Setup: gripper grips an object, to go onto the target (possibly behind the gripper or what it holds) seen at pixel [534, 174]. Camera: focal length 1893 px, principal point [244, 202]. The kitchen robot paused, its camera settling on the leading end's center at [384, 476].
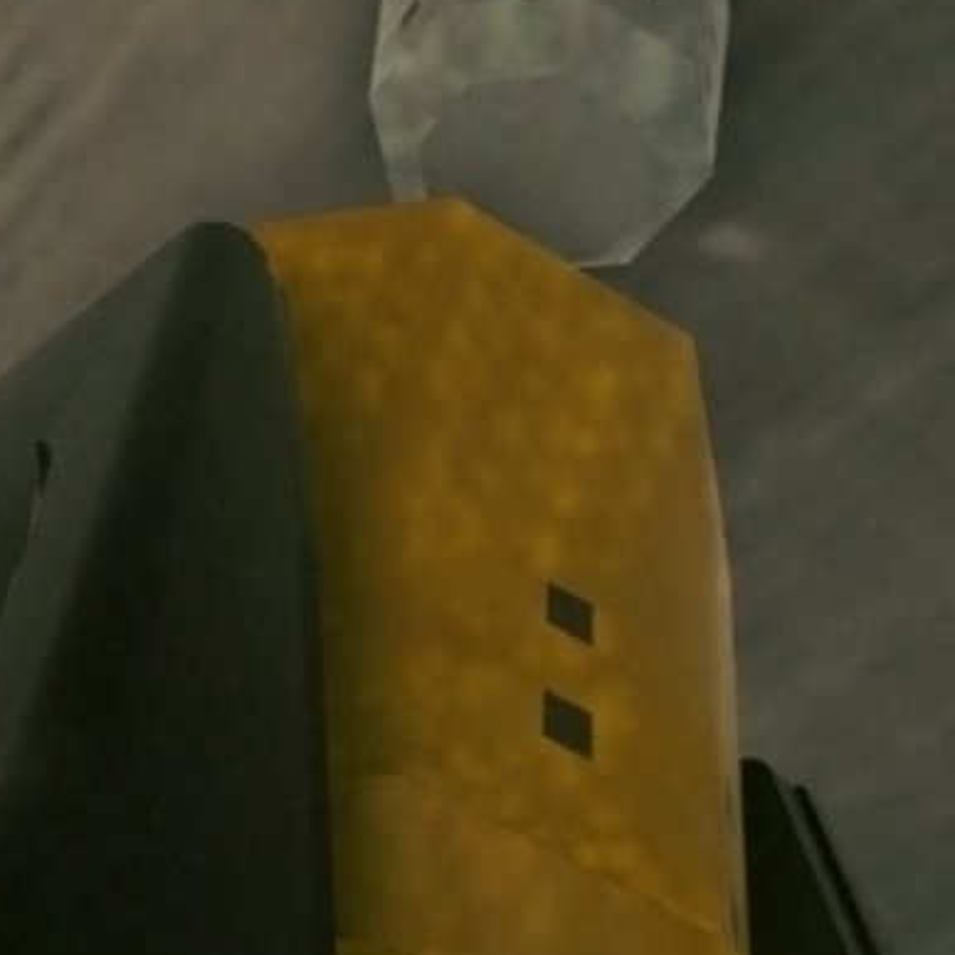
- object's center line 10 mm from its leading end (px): [364, 664]
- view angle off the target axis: 34°
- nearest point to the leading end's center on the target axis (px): [499, 464]
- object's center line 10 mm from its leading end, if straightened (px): [346, 671]
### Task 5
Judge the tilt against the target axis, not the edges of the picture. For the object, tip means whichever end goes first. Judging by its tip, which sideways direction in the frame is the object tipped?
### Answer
Left
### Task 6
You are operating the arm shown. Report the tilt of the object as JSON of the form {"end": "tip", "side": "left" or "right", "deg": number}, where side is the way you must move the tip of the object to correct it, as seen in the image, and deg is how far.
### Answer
{"end": "tip", "side": "right", "deg": 3}
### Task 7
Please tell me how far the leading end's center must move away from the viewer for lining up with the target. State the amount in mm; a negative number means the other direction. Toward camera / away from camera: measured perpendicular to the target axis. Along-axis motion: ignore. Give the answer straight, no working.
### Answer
-1.7
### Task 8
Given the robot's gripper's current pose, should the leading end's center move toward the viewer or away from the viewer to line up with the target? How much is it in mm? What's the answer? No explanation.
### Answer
1.7 mm toward
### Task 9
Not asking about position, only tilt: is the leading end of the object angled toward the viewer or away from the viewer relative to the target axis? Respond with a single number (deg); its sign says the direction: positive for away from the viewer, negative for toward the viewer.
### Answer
3
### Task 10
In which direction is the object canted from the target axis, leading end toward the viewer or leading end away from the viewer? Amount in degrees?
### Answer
3° away
